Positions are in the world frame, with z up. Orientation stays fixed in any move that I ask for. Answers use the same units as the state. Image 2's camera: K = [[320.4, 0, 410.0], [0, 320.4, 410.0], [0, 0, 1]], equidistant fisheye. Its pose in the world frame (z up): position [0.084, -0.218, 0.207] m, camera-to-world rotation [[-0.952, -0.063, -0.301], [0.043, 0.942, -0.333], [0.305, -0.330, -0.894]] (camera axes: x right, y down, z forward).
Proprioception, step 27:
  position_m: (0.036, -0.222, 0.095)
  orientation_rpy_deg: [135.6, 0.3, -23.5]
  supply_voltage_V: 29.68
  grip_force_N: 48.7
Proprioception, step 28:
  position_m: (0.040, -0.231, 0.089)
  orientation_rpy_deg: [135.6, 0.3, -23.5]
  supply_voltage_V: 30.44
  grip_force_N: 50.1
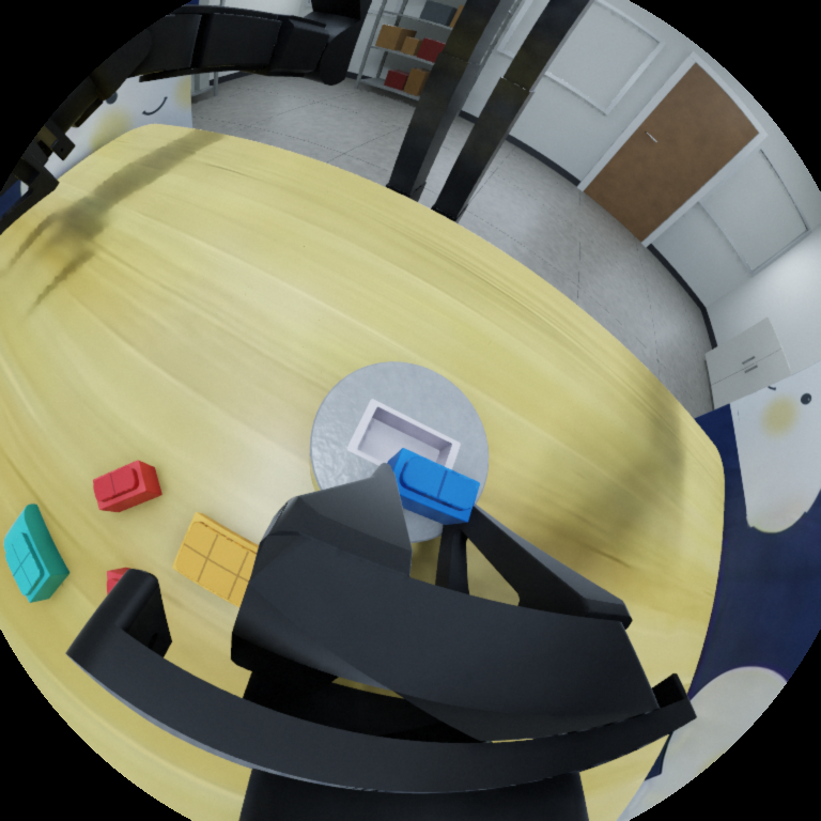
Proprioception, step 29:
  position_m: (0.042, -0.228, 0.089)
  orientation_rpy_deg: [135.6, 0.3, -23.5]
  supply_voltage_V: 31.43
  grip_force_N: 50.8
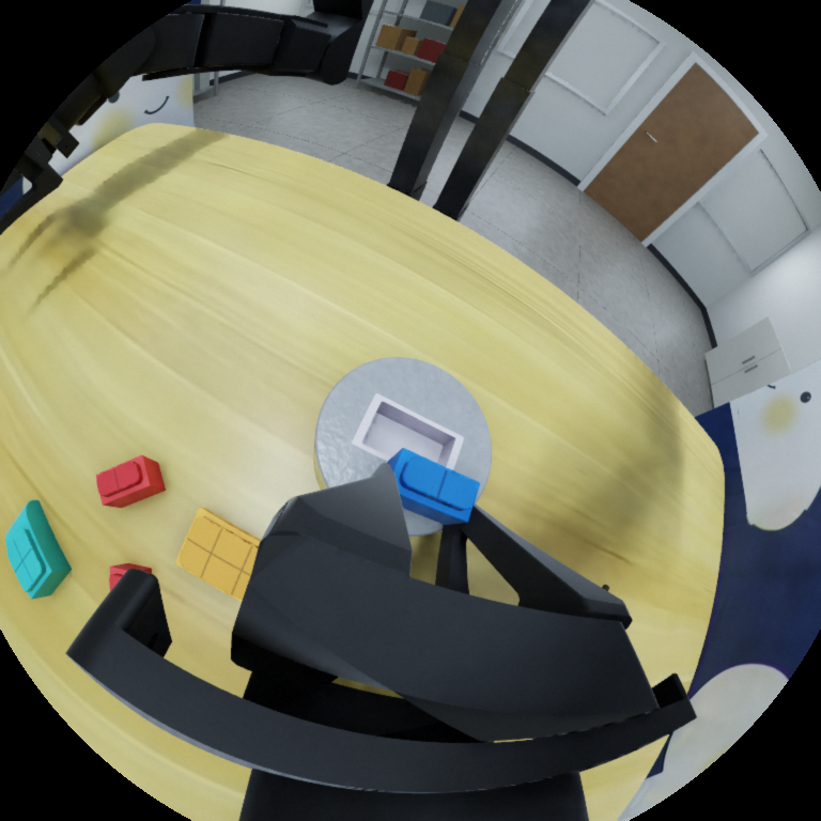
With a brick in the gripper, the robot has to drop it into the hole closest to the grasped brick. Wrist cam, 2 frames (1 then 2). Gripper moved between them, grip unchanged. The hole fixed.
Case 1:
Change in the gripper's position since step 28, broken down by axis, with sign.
(0.002, 0.003, 0.000)

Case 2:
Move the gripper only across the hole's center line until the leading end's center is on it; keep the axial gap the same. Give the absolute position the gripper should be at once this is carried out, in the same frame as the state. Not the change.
(0.042, -0.250, 0.089)

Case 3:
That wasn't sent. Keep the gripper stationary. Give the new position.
(0.042, -0.228, 0.089)
